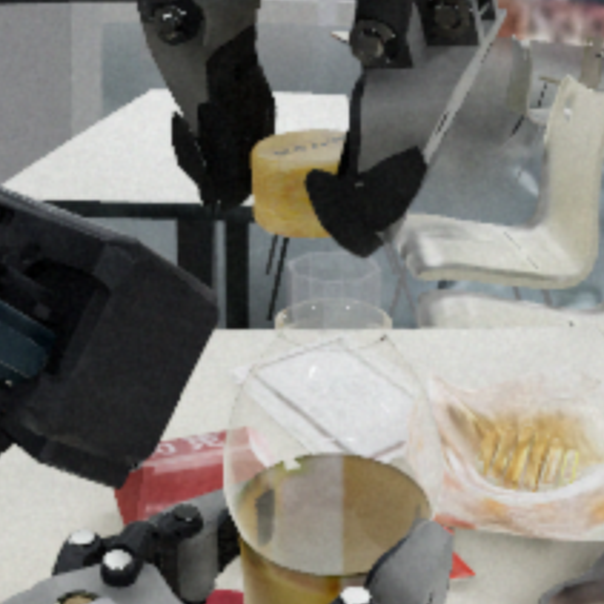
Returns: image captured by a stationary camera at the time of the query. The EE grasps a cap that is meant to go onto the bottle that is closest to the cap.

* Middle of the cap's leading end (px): (315, 213)
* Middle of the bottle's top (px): (333, 265)
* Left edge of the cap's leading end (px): (254, 215)
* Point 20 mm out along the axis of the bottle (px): (335, 188)
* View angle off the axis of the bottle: 69.3 deg
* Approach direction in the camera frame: [-0.05, 0.94, 0.33]
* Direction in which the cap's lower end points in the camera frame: [0.00, 0.90, 0.43]
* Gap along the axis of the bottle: 14.4 mm
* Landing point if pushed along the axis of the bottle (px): (314, 269)

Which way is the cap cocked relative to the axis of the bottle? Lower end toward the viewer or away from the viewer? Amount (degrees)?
6.3 deg away

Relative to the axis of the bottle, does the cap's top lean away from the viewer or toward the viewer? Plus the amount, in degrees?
6.3 deg toward

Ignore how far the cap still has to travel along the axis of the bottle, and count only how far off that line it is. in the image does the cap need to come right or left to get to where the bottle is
right

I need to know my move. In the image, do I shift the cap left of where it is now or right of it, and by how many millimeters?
Right of it, 4.8 mm
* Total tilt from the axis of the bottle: 7.1 deg
